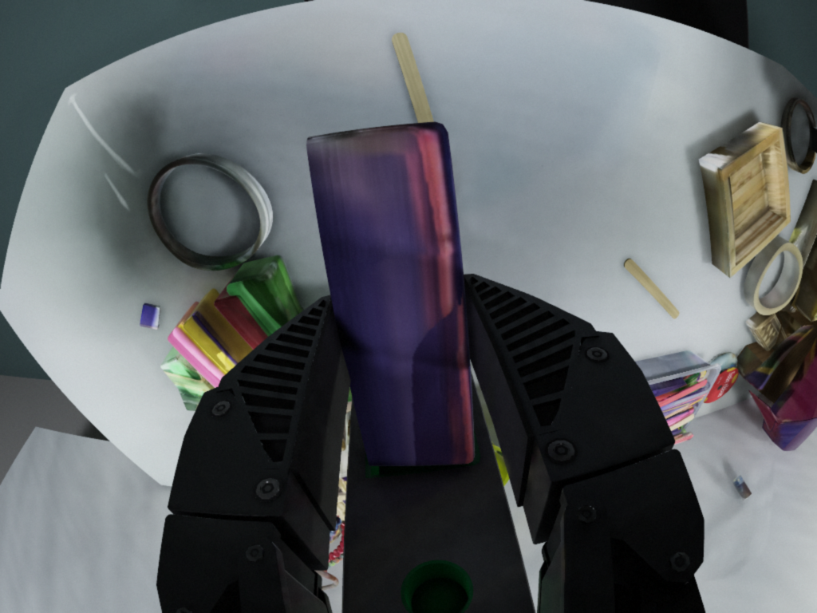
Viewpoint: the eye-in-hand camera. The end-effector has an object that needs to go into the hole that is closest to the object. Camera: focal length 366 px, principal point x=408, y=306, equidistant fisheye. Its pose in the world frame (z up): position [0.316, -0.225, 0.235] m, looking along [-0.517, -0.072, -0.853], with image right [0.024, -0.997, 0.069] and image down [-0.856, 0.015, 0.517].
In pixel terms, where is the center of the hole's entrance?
x=421, y=449
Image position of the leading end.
x=422, y=450
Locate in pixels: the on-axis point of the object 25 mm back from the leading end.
x=416, y=407
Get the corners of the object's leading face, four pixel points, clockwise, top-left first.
x=375, y=435, x=470, y=431, x=473, y=465, x=370, y=469
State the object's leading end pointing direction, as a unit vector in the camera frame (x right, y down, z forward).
[0.11, 0.89, 0.44]
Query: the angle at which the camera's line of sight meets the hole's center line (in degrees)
36
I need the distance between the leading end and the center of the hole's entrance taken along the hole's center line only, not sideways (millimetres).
2
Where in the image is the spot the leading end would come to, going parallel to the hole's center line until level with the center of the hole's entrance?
x=422, y=453
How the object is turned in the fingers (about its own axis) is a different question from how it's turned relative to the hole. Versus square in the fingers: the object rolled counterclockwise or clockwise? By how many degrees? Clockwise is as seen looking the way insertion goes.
6 deg clockwise
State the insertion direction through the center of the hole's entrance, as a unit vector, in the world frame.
[-0.99, -0.14, 0.00]
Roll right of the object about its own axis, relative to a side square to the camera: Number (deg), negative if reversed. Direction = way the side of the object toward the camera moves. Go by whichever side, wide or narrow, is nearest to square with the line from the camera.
-7
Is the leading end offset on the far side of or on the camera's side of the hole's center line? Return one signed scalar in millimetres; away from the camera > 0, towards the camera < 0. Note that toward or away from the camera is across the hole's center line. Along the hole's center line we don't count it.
-2
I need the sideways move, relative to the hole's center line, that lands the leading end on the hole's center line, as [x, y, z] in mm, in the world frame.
[-0.1, 0.4, -1.9]
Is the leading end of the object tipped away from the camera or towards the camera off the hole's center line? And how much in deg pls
5 deg towards
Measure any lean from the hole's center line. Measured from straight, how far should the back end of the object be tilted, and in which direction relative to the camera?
5°, toward the camera
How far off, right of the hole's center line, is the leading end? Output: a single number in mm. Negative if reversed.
0
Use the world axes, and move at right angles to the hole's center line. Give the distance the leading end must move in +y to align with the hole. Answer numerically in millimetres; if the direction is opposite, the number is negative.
0
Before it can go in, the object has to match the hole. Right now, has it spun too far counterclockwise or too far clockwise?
clockwise
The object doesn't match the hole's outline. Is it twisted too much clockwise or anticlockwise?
clockwise
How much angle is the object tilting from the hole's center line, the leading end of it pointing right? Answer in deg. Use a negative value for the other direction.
-1
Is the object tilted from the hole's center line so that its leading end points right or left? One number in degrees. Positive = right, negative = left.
-1
